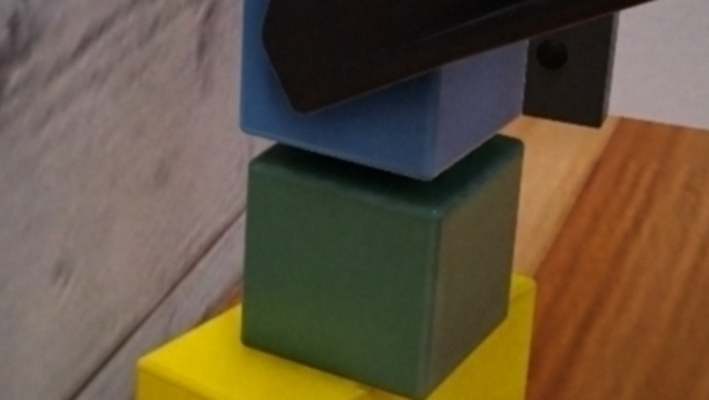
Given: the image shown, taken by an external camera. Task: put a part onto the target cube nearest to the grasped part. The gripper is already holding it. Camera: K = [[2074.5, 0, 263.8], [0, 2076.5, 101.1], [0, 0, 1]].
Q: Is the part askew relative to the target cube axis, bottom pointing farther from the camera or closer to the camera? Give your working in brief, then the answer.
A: If it were straight, the part would be seen about 66° from end-on
It's seen about 69° from end-on
Its back end leans 69 - 66 = 3° farther from the camera, so its bottom points closer to the camera
So: closer
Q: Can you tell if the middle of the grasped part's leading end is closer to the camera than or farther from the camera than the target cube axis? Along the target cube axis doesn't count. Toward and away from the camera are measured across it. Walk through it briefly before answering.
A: Bottom at (382, 126), target cube at (389, 148)
Gap along the axis ≈ 3.7 mm
Pushed straight on, it lands at (380, 150)
Its miss has a component of 3.3 px closer to the camera
Scale that way ≈ 2.98 px/mm
Offset = 3.3 / 2.98 = 1.1 mm
So: closer
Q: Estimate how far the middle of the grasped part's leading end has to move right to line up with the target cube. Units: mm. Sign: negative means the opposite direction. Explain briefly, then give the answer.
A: Bottom at (382, 126), target cube at (389, 148)
Gap along the axis ≈ 3.7 mm
Pushed straight on, it lands at (380, 150)
Its miss has a component of 8.7 px left
Scale that way ≈ 7.29 px/mm
Offset = 8.7 / 7.29 = 1.2 mm
So: 1.2
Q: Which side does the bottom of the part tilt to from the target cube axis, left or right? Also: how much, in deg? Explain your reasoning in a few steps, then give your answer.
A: Bottom at (382, 126)
10 mm back along its center line: (386, 57)
If it were straight, that would be at (386, 58)
The difference has a component of 0.6 px left
At about 7.44 px/mm, that's 0.6 / 7.44 = 0.1 mm
Its back end leans asin(0.1 / 10) = 1° that way, so its bottom points right
So: 1° right
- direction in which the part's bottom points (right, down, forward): [-0.04, 0.93, 0.36]
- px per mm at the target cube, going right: 7.3
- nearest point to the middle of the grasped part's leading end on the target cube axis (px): (391, 123)
